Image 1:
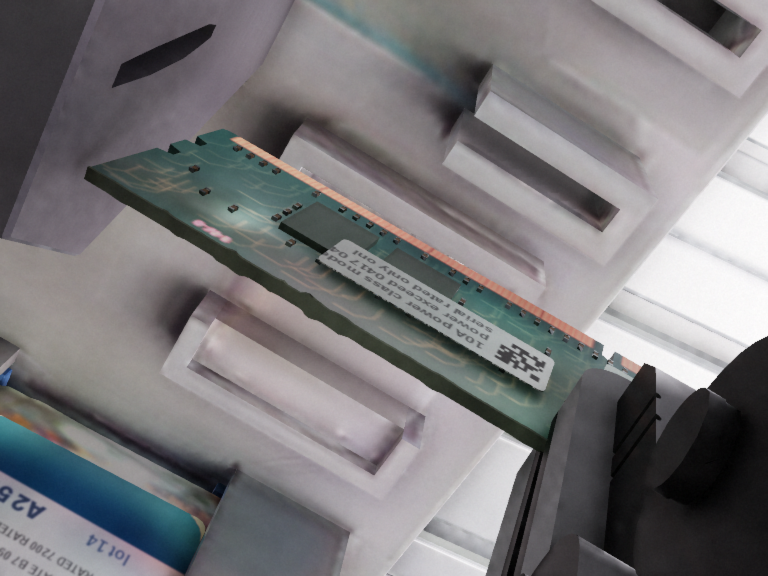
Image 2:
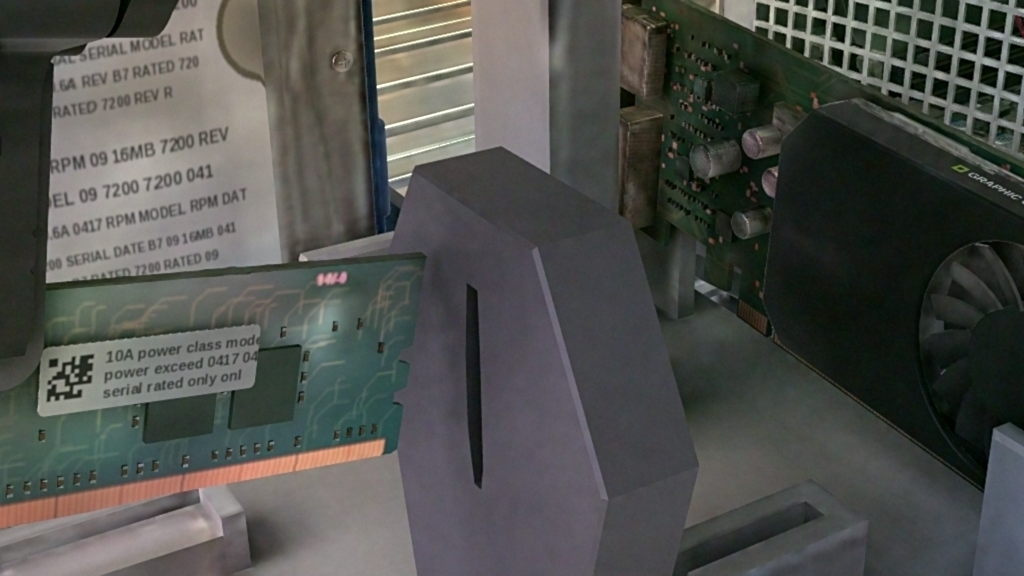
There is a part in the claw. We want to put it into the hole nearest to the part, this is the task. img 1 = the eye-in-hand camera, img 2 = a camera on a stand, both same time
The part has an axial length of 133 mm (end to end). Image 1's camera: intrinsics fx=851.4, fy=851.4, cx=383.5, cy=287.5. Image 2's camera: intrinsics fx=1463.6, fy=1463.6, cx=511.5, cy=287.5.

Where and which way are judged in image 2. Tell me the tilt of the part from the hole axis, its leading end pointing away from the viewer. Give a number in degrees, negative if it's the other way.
12

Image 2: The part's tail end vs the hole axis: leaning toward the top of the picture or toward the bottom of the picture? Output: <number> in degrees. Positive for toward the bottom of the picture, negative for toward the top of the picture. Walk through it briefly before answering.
Leading end at [409, 354]
50 mm back along its center line: [69, 399]
If it were straight, that would be at [59, 457]
The difference has a component of 49.3 px toward the top of the picture
At about 8.04 px/mm, that's 49.3 / 8.04 = 6.1 mm
Its tail end leans asin(6.1 / 50) = 7° that way, so its leading end points toward the bottom of the picture
=> -7

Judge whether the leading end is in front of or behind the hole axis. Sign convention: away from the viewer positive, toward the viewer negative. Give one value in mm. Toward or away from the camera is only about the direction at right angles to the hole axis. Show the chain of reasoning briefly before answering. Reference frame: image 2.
Image 2: leading end at [409, 354], hole at [473, 389]
Image 1: leading end at [162, 149], hole at [170, 53]
Let g be the gap along the axis, d the offset away from image 2's camera, and s the offset downward in image 2
s ≈ -7.3 mm
In image 2 it looks 7.3 mm out along the axis: 0.91 g + 0.42 d + 0.01 s = 7.3
In image 1 it looks 10.7 mm across the axis (down is positive): 0.62 d - 0.78 s = 10.7
Solving: g = 4.4 mm, d = 8.1 mm
=> 8.1
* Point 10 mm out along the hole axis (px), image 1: [242, 97]
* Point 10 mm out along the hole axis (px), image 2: [409, 409]
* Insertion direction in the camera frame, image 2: [0.86, -0.24, 0.46]
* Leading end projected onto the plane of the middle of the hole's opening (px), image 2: [436, 346]
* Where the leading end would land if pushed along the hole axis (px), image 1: [131, 130]
